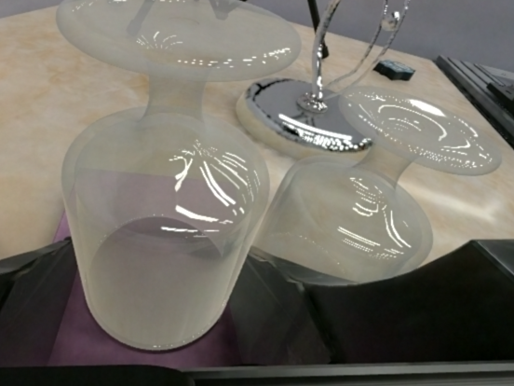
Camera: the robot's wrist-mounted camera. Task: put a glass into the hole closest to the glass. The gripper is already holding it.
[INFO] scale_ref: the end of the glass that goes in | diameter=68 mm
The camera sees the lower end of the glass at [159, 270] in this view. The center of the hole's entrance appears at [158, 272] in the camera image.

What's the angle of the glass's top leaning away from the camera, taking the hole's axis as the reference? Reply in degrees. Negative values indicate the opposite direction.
-1
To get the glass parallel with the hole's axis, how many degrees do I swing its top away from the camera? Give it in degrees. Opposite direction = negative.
1
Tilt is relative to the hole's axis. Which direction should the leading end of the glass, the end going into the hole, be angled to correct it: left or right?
left
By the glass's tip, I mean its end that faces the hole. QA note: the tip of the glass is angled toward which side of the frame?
Right
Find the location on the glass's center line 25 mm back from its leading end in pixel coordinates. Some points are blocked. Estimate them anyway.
[162, 239]
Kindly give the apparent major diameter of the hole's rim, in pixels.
147
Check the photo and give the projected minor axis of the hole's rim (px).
137
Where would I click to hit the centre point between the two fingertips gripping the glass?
[161, 231]
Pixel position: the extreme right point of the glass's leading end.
[230, 280]
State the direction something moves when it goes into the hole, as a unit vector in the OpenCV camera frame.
[-0.17, 0.76, 0.63]
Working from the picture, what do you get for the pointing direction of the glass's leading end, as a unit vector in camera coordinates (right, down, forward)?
[-0.12, 0.76, 0.64]
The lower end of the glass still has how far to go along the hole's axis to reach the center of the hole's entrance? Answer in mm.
2 mm
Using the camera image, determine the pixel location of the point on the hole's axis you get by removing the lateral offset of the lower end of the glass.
[158, 270]
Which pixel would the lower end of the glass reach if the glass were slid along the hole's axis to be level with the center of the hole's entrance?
[159, 272]
